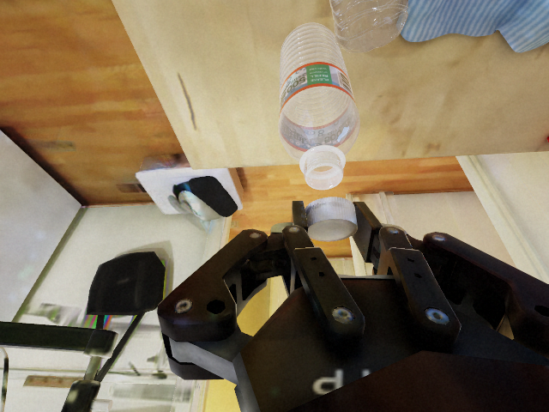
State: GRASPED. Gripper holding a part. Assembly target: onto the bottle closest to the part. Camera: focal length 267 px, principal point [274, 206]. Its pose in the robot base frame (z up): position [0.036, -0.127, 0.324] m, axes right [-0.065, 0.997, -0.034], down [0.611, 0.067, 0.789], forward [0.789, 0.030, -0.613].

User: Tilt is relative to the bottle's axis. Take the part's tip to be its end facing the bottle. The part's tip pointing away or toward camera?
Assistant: toward

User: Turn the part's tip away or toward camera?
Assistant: away

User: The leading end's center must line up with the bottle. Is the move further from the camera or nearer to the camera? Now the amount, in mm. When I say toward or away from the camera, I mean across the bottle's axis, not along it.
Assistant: 1 mm nearer

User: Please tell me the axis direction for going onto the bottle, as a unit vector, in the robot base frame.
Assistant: [0.00, 0.00, -1.00]

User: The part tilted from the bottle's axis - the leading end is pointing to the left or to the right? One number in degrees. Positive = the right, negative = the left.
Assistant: 0

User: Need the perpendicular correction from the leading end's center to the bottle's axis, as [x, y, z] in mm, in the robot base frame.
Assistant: [-0.3, -1.0, 0.0]
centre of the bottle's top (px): [323, 177]
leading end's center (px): [329, 210]
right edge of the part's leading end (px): [354, 207]
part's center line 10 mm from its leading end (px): [330, 224]
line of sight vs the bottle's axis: 47 deg
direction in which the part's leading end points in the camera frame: [0.01, -0.84, 0.54]
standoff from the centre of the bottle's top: 27 mm
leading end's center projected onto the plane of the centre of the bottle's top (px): [325, 178]
